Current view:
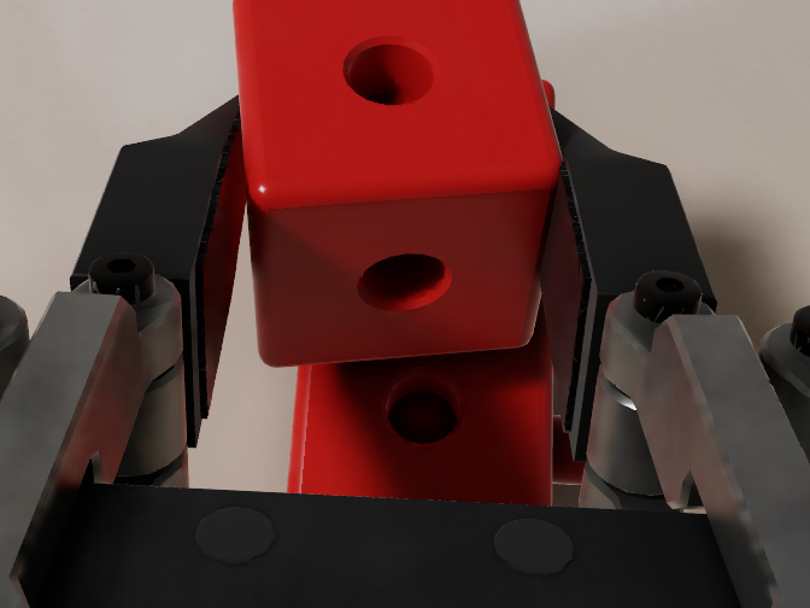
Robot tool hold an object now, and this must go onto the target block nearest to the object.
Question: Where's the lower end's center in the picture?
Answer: (381, 255)
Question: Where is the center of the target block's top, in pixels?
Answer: (431, 283)
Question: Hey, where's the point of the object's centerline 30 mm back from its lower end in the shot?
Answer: (389, 99)
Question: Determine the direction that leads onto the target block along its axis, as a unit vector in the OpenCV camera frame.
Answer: [0.01, 0.42, 0.91]
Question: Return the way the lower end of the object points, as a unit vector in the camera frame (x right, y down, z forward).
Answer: [-0.02, 0.63, 0.78]
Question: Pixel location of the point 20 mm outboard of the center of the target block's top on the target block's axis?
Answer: (437, 224)
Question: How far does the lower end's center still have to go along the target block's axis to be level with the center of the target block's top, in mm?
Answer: 7.8 mm
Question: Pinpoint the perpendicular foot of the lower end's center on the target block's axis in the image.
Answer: (434, 261)
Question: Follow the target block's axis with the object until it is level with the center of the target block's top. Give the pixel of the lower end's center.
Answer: (381, 277)
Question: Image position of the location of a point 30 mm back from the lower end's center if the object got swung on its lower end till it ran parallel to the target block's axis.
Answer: (382, 152)
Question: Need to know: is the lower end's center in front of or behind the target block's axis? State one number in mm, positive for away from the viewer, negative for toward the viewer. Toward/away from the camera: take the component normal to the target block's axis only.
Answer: +0.5
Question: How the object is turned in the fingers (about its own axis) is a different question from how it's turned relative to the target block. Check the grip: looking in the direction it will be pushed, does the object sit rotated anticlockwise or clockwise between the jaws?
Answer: It sits rotated anticlockwise between the jaws.
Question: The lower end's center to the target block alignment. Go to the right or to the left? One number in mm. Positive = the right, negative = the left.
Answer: +7.1
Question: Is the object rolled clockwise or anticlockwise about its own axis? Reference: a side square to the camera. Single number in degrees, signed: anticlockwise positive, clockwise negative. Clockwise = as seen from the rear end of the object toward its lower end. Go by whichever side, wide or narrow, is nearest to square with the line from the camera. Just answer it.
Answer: +9.4
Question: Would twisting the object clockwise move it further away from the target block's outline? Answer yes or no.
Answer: No
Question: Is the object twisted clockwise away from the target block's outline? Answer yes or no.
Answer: No
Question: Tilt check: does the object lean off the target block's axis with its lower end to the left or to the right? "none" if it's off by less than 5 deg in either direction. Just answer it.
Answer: none
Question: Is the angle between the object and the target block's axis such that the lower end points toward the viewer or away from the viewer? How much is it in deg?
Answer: Toward, 14.4 deg
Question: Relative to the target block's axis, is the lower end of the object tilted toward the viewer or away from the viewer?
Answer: Toward
